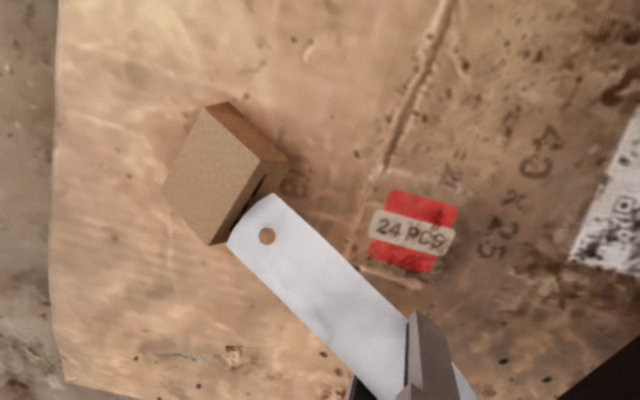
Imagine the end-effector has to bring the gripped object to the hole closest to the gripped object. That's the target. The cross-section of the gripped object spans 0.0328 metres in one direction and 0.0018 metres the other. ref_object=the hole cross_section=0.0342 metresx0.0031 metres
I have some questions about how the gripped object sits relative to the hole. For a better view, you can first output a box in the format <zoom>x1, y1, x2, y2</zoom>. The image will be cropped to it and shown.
<zoom>110, 100, 400, 390</zoom>
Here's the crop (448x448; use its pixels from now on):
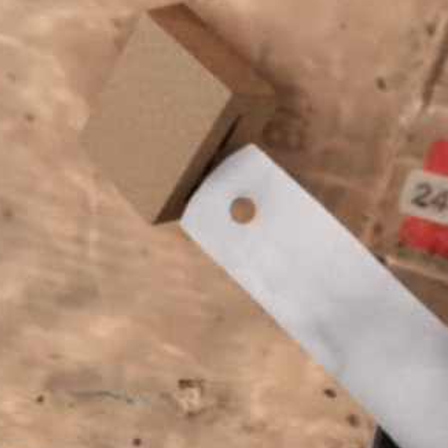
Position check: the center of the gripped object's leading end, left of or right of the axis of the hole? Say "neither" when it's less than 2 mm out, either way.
Left
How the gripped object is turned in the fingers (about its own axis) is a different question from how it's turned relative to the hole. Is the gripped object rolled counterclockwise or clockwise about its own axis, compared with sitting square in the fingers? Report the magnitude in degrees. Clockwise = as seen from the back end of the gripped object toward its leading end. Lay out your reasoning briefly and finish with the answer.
Across its leading end, its midline runs from (184, 203) to (235, 148)
Square in the fingers, that would run from (192, 202) to (229, 147)
So it's rolled about 22° clockwise
Final answer: 22° clockwise
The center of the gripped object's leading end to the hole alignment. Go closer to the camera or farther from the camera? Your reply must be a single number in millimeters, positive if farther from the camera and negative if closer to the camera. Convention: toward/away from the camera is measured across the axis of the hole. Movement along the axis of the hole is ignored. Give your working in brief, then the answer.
Leading end at (210, 175), hole at (213, 159)
Gap along the axis ≈ 3.2 mm
Pushed straight in, it lands at (203, 168)
Its miss has a component of 0.2 px farther from the camera
Scale that way ≈ 1.53 px/mm
Offset = 0.2 / 1.53 = 0.1 mm
Final answer: -0.1
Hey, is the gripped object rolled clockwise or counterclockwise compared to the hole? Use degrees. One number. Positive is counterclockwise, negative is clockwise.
-21
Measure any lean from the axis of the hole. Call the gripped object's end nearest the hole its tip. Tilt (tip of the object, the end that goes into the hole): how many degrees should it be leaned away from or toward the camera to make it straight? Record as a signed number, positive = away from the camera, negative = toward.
5°
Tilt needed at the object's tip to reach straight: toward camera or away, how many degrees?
Away, 5°
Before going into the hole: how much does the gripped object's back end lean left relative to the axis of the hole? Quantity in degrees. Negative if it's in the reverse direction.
-1
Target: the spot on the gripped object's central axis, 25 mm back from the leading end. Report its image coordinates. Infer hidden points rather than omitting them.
(268, 232)
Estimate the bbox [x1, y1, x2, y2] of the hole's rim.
[183, 114, 244, 202]
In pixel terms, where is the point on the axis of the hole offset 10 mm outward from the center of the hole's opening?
(234, 181)
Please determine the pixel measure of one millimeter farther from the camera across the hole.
1.5
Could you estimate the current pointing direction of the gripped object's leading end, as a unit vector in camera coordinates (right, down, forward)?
[-0.72, -0.65, 0.24]
